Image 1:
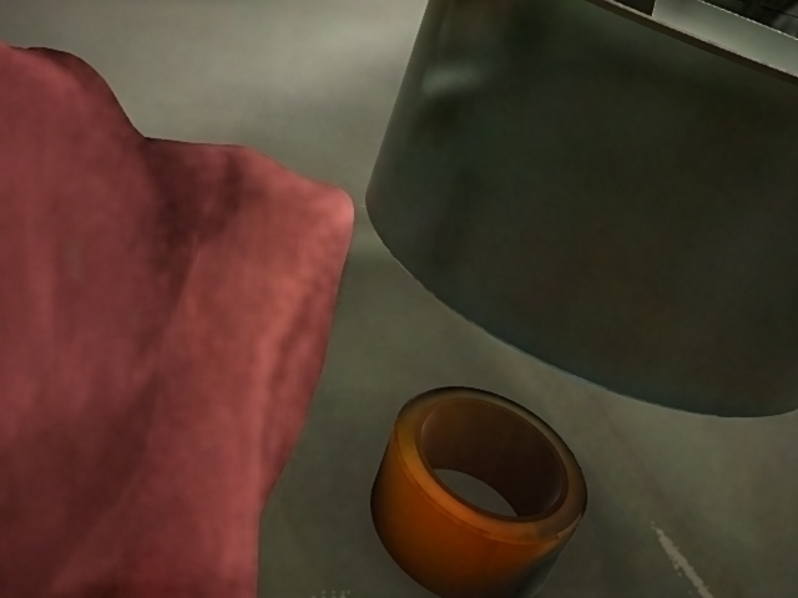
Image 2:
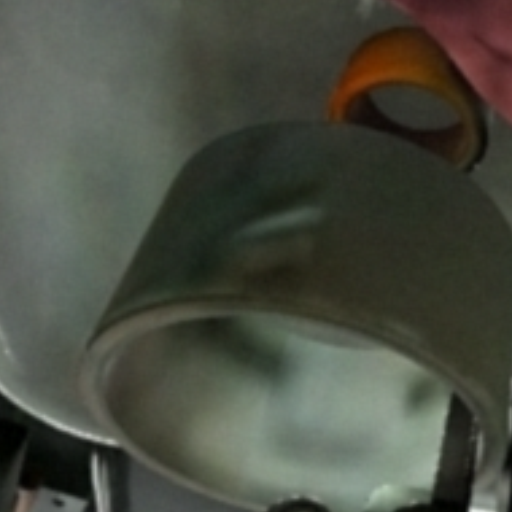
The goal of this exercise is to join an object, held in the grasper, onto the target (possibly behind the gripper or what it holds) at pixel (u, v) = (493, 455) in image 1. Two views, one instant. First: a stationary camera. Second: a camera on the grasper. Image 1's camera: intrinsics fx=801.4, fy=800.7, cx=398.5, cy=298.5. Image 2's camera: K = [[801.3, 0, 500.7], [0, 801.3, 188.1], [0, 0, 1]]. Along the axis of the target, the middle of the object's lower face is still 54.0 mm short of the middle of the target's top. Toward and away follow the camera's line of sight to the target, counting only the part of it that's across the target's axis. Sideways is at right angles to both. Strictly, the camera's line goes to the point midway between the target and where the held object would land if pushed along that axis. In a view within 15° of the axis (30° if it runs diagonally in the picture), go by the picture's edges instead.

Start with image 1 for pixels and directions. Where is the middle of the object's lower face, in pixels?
(590, 265)
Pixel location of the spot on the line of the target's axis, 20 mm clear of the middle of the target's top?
(523, 388)
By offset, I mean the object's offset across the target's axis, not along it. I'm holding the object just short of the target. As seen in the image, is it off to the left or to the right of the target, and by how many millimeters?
To the right, 1.9 mm
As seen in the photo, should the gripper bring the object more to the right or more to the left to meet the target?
It should bring it more to the left.
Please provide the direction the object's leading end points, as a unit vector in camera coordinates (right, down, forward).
[-0.31, 0.82, 0.47]
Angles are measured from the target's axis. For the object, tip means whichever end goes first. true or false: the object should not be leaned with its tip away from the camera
false
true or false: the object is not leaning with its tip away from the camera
true
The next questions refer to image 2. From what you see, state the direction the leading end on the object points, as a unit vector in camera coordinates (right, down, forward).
[0.08, -0.70, 0.71]
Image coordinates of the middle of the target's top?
(406, 132)
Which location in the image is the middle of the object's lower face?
(345, 258)
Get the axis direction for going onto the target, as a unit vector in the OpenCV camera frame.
[0.10, -0.64, 0.76]
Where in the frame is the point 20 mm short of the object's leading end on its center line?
(326, 327)
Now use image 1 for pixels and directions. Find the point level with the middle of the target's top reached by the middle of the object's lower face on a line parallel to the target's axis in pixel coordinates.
(495, 469)
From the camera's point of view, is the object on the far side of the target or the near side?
The near side
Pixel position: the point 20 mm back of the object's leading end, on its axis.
(640, 167)
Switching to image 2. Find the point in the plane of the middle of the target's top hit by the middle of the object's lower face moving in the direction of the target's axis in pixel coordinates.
(392, 127)
